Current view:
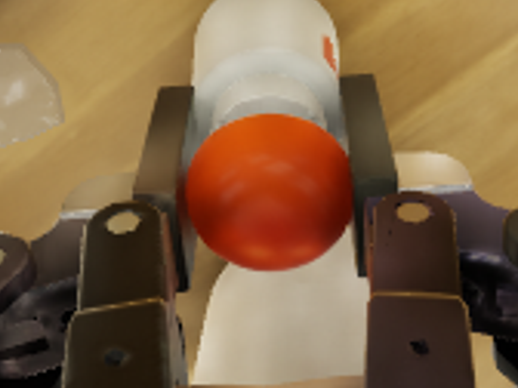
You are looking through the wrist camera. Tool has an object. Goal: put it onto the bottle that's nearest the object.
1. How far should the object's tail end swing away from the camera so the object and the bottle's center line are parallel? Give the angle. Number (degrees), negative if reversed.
-2.9
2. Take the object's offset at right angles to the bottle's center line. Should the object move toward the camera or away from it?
toward
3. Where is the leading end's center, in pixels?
(270, 183)
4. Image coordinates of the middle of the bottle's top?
(269, 149)
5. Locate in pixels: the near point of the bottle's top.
(267, 94)
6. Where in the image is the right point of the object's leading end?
(353, 181)
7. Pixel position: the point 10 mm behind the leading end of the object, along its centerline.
(270, 217)
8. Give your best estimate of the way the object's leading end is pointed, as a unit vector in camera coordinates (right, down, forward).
[-0.02, -0.46, 0.89]
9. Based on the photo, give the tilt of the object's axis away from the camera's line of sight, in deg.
34.6°
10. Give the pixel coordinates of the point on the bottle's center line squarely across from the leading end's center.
(269, 167)
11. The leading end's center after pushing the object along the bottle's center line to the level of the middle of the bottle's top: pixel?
(270, 164)
